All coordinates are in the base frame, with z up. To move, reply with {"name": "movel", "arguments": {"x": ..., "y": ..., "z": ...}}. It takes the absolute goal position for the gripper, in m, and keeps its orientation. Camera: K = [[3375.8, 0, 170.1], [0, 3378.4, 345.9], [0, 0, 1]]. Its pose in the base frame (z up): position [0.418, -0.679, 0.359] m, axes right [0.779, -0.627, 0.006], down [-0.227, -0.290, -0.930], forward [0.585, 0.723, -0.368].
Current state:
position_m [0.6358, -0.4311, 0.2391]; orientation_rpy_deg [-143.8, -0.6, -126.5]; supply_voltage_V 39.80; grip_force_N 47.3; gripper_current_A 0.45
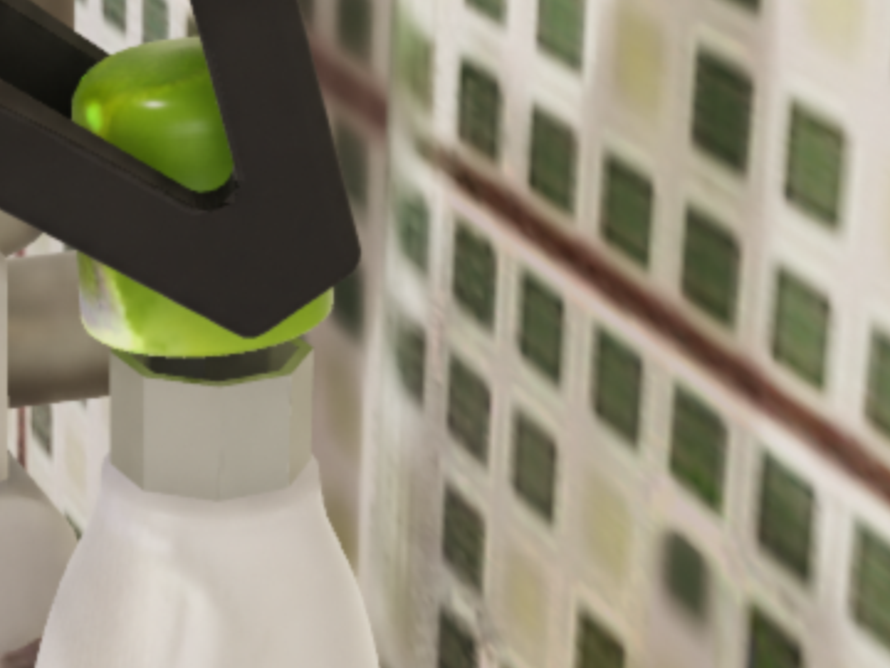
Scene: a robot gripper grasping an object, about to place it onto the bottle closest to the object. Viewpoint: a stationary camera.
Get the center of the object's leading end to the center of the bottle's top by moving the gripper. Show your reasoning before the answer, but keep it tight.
Now at [0.6358, -0.4311, 0.2391]
Move by [-0.0006, -0.0016, -0.0031]
x: 0.6358 - 0.0006 = 0.6352
y: -0.4311 - 0.0016 = -0.4327
z: 0.2391 - 0.0031 = 0.2360
=> {"name": "movel", "arguments": {"x": 0.6352, "y": -0.4327, "z": 0.2360}}
